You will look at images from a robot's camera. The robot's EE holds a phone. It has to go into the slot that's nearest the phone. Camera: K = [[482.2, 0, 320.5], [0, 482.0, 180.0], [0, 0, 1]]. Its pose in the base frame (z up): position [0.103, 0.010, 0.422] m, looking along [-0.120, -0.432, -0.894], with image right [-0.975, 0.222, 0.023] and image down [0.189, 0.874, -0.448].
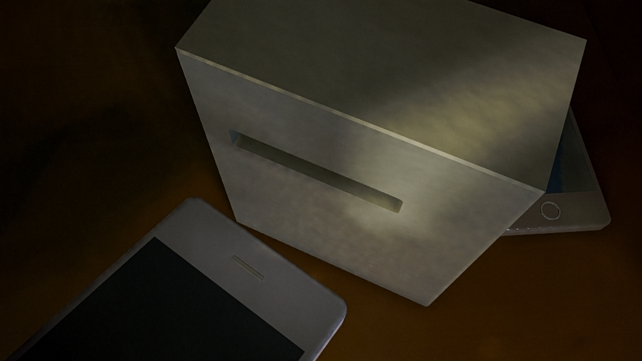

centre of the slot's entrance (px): (312, 170)
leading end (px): (269, 251)
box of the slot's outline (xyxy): [227, 127, 403, 214]
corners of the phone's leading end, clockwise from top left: (197, 191), (350, 303), (346, 313), (200, 206)
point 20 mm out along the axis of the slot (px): (281, 230)
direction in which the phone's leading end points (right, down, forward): [0.58, -0.63, 0.51]
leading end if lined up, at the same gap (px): (270, 251)
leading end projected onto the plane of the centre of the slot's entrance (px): (312, 171)

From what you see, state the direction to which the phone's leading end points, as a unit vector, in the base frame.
[-0.75, -0.64, -0.16]

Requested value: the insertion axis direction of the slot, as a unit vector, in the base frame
[-0.61, -0.79, 0.00]

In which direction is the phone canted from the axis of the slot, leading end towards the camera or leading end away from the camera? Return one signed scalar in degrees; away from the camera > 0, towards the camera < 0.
7

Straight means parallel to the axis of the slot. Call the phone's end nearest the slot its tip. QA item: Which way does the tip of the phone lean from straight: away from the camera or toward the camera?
The tip leans 7° away from the camera.

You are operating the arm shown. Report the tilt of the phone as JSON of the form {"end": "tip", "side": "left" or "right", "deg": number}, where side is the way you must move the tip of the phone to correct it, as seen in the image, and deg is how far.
{"end": "tip", "side": "left", "deg": 14}

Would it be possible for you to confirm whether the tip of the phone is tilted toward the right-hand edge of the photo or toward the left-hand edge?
It is tilted toward the right-hand edge.
